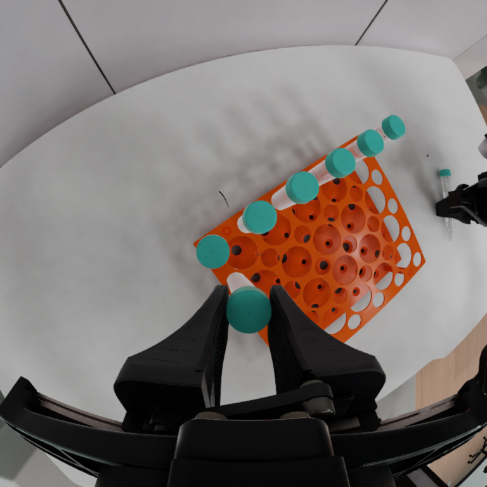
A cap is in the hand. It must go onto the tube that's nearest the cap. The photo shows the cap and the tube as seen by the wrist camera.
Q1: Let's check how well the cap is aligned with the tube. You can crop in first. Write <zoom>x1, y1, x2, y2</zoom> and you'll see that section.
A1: <zoom>200, 260, 300, 360</zoom>
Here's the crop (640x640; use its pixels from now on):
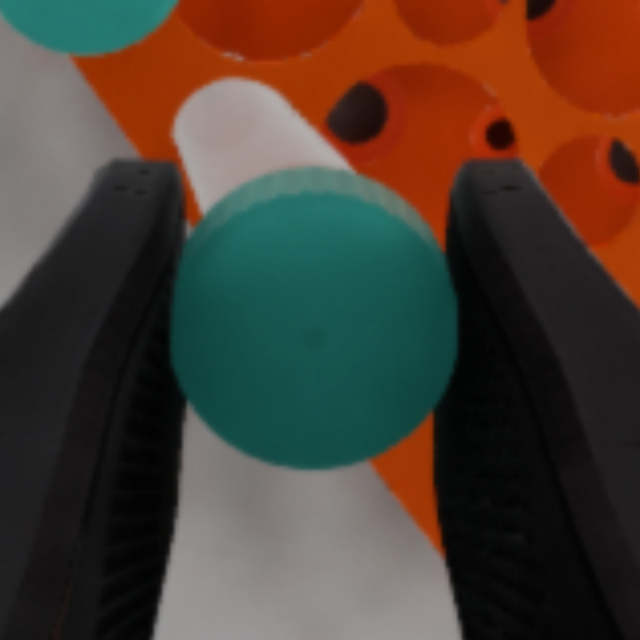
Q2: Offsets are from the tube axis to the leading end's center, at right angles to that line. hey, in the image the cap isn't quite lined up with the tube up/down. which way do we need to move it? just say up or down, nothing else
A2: down
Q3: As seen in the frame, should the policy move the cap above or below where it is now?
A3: Below
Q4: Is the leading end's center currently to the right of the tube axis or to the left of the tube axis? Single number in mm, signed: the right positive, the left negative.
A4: -4.2
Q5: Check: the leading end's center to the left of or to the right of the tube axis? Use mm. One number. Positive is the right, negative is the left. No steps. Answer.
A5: -4.2
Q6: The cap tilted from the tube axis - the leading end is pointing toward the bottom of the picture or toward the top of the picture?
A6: down
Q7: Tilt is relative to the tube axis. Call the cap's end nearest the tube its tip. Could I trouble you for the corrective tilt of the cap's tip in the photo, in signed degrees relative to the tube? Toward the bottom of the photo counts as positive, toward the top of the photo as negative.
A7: -3°
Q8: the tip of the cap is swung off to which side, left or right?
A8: right
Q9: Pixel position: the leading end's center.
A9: (311, 303)
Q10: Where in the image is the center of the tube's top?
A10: (306, 245)
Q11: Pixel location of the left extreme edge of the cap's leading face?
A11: (170, 304)
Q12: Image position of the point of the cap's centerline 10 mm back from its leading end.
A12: (314, 335)
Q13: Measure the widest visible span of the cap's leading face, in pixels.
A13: 282
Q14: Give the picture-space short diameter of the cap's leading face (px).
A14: 269
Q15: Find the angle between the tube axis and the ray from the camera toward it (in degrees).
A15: 16
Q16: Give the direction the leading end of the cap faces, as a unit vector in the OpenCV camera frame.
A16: [0.00, 0.04, 1.00]
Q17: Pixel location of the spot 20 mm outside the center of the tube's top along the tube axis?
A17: (338, 301)
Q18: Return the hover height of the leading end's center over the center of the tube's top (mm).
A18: 33.4
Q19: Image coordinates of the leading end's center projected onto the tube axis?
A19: (366, 348)
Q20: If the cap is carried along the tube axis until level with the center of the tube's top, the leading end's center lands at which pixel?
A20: (263, 209)
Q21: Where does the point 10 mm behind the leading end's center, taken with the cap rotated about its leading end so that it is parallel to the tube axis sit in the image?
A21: (331, 343)
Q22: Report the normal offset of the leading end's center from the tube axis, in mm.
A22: 5.6
